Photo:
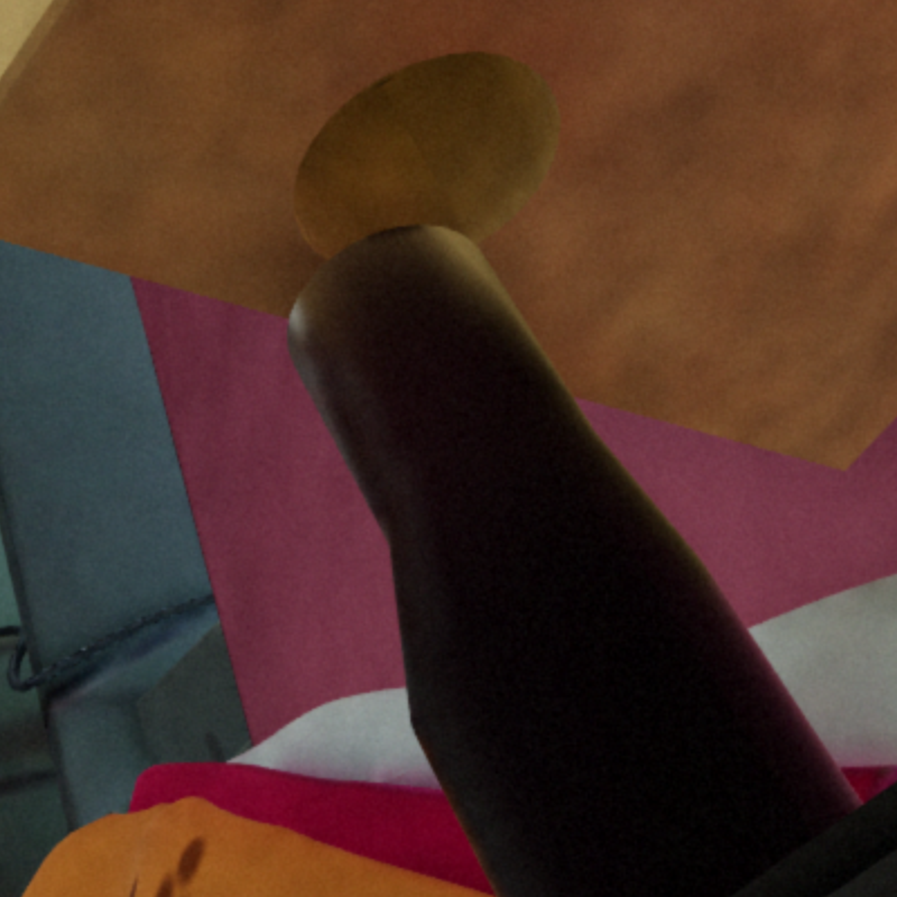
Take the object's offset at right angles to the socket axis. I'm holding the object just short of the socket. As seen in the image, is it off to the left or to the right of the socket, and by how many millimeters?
To the left, 8.6 mm

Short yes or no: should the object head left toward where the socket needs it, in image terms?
No

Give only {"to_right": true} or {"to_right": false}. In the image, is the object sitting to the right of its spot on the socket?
{"to_right": false}

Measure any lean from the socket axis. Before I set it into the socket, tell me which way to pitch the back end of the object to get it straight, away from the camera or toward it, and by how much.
Away from the camera by 5°

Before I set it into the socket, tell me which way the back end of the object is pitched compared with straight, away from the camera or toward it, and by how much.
Toward the camera by 5°
